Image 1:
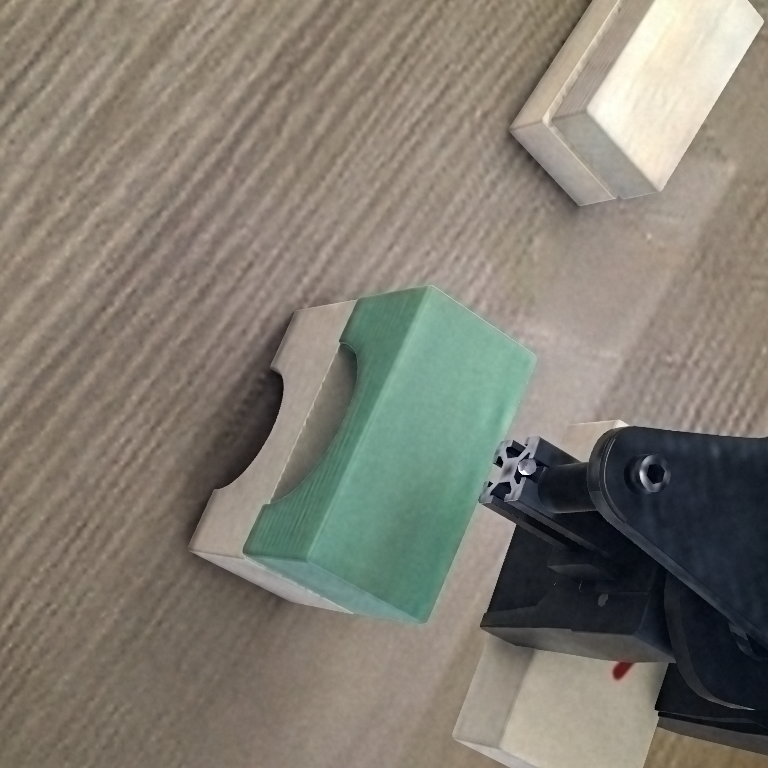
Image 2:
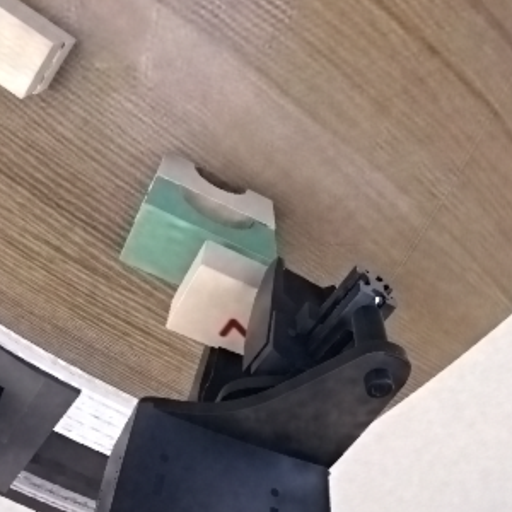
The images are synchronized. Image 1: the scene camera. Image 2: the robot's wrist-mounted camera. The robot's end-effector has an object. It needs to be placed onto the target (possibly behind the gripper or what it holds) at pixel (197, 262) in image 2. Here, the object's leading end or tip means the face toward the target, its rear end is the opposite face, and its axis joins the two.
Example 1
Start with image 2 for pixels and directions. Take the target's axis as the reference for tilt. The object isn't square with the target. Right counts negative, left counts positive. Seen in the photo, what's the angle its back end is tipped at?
3°
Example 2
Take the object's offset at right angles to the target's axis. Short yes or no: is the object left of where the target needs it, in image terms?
No
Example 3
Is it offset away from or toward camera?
Toward
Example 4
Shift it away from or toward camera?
Away
